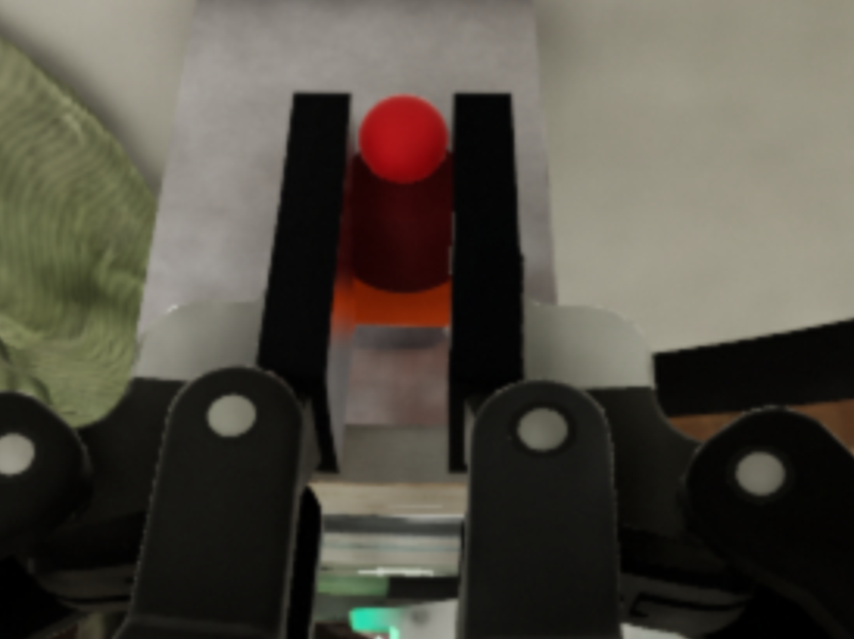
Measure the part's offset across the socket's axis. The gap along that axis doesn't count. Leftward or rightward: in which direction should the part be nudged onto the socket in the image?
Leftward

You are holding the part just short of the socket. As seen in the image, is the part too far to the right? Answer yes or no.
Yes

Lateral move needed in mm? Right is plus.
-3.6 mm

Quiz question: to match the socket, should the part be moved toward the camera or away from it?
Away from it

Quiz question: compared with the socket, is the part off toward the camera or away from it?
Toward it

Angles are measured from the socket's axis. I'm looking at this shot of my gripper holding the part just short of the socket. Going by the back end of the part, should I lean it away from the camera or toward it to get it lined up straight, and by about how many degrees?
Toward the camera, 13°
